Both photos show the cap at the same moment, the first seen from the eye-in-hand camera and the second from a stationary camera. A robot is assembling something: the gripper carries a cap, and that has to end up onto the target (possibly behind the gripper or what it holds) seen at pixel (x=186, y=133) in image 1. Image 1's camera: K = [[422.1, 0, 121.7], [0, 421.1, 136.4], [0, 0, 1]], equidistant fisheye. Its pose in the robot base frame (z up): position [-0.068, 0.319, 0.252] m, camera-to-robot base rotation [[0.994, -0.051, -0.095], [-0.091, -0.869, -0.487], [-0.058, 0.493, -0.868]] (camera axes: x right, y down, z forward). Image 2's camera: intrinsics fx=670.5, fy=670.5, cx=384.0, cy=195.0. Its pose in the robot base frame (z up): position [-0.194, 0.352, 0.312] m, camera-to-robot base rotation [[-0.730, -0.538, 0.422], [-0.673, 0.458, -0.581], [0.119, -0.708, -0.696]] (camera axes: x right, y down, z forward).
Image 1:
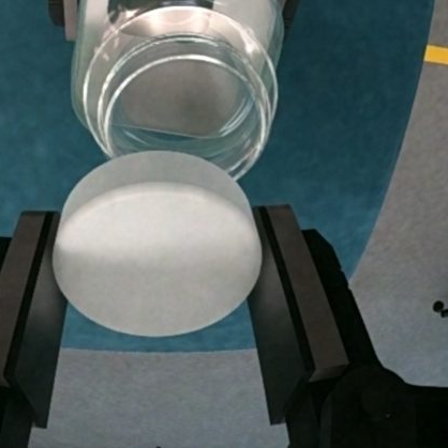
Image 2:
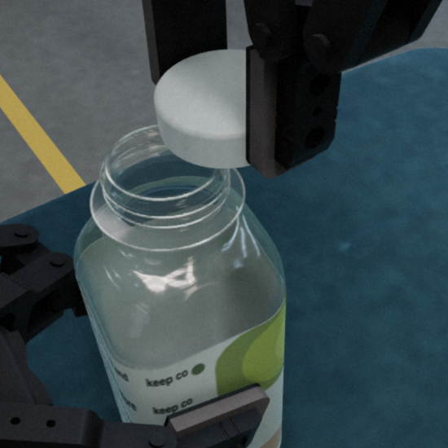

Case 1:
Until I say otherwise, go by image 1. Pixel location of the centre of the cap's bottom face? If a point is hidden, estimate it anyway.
(156, 235)

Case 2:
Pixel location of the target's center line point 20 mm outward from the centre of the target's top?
(195, 196)

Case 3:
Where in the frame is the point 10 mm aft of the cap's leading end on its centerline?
(157, 269)

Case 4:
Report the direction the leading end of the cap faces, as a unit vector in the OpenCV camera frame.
[0.05, -0.43, 0.90]

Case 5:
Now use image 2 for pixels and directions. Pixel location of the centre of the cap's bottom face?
(230, 121)

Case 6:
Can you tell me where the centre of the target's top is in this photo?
(164, 159)

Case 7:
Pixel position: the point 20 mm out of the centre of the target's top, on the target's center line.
(156, 102)

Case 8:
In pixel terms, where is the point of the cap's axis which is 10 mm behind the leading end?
(226, 93)

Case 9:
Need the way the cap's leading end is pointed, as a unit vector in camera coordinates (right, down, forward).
[-0.07, 0.68, 0.73]

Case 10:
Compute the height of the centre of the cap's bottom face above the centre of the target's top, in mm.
8.7

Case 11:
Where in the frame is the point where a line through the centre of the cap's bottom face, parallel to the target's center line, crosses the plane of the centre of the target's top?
(231, 144)

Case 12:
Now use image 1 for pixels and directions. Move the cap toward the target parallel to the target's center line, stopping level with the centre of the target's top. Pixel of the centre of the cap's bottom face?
(156, 208)

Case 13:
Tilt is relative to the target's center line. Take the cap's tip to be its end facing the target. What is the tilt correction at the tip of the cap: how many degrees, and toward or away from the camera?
4° toward the camera

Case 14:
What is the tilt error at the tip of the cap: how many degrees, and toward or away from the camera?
4° away from the camera

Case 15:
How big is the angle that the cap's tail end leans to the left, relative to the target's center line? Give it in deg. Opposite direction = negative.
-1

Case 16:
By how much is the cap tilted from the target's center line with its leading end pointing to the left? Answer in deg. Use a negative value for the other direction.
1

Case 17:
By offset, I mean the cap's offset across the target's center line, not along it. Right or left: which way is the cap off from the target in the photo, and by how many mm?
Left, 7.1 mm

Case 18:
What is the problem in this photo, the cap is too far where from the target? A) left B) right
A

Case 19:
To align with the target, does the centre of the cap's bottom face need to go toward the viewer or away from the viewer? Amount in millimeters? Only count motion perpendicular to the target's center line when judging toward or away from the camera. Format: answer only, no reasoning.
18.2 mm toward

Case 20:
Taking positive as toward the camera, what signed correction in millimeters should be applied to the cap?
+18.2 mm

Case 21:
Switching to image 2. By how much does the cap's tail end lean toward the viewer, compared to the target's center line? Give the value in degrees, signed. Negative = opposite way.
1

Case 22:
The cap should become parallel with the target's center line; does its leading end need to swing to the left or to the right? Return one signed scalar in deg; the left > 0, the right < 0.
4

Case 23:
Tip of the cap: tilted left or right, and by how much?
Right by 4°
